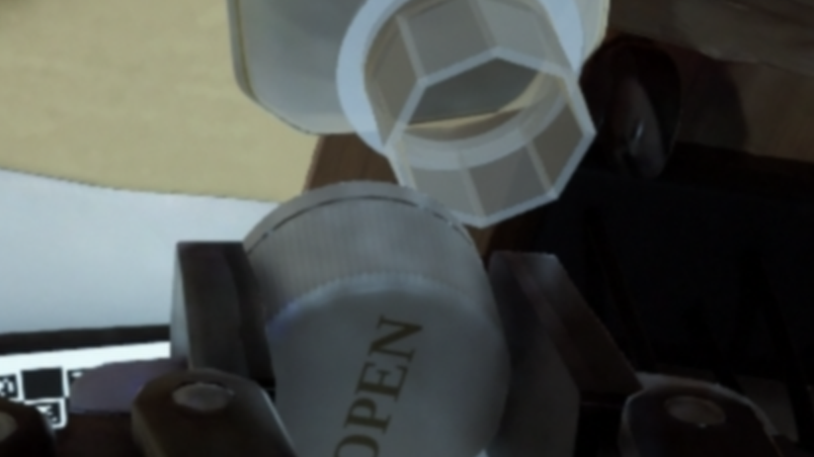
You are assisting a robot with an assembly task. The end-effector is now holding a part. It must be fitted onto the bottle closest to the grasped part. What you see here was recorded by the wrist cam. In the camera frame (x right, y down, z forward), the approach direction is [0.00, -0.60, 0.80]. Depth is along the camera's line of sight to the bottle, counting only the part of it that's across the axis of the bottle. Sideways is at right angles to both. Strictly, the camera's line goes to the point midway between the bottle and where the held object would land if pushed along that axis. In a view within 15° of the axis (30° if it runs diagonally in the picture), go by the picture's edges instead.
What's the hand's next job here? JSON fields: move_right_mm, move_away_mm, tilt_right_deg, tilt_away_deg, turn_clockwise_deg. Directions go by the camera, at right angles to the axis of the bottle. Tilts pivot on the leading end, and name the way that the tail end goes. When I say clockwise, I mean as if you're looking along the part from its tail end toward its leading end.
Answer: {"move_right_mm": 21.1, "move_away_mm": -5.4, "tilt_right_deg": -2, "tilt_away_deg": 7, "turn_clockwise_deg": 0}
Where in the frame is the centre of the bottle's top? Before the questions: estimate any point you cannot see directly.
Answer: [490, 140]
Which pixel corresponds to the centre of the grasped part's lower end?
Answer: [351, 297]
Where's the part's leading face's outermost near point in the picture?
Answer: [313, 187]
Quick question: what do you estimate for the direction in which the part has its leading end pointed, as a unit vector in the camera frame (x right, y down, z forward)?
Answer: [0.01, -0.50, 0.86]
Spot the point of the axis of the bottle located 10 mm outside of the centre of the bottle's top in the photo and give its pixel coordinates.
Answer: [507, 184]
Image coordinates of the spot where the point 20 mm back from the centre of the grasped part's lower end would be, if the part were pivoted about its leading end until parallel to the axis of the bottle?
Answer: [375, 407]
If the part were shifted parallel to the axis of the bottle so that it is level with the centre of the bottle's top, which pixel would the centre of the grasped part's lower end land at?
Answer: [335, 225]
